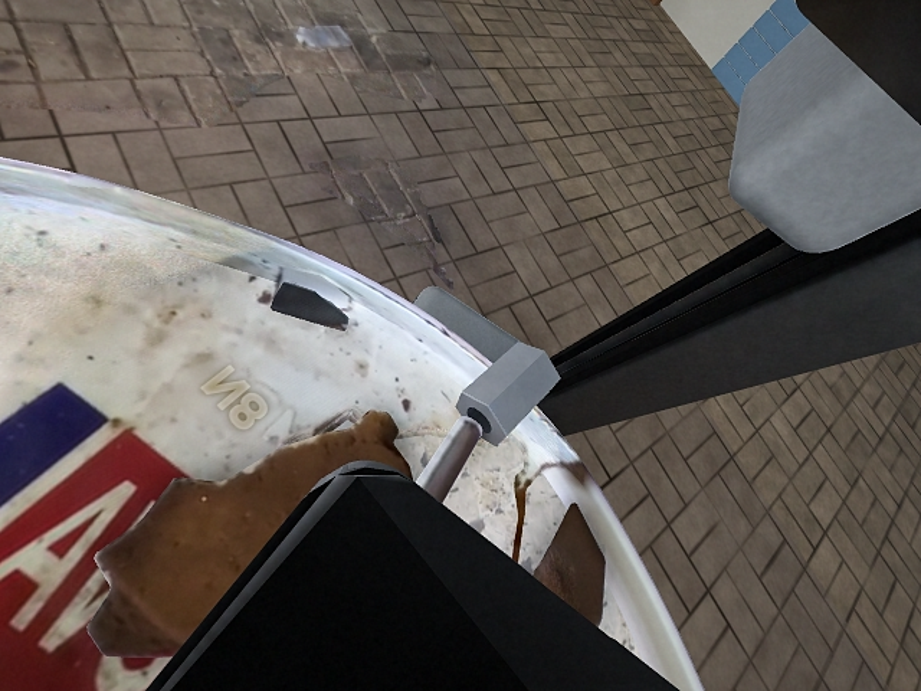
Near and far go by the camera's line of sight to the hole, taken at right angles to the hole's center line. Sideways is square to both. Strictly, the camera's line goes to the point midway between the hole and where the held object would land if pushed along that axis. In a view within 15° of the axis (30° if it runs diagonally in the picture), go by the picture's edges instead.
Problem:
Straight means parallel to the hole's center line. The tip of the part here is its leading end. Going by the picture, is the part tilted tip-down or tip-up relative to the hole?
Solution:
tip-up
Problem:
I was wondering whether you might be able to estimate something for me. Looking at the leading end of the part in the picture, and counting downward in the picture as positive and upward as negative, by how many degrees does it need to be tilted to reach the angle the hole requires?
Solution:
+13°
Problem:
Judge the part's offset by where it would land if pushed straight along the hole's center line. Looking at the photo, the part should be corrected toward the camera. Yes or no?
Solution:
Yes
